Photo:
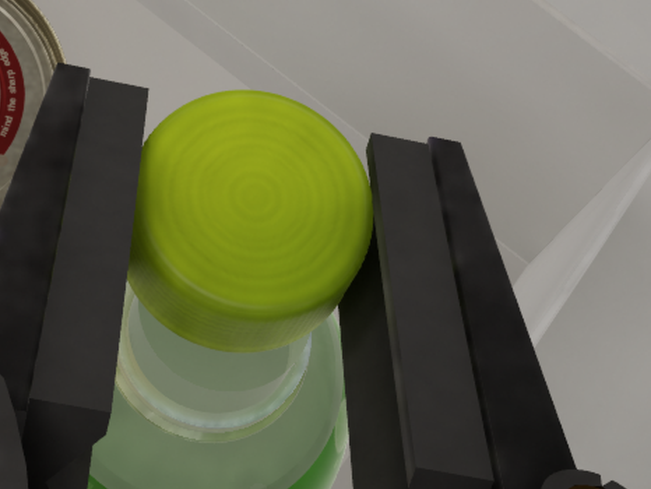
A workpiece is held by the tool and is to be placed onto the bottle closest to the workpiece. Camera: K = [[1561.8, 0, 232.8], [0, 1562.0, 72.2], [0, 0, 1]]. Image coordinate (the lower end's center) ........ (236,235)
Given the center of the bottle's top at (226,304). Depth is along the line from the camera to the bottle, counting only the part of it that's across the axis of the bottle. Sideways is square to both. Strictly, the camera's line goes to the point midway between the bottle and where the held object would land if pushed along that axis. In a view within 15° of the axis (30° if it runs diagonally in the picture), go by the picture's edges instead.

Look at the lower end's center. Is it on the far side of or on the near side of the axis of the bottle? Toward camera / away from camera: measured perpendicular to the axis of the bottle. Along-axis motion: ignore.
Near side
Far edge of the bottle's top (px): (263,231)
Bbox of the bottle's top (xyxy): [138, 221, 313, 391]
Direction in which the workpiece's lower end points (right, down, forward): [-0.17, 0.45, 0.88]
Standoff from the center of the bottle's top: 31 mm
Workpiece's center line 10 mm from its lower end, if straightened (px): (251,206)
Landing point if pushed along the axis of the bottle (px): (198,313)
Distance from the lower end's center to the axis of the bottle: 4 mm
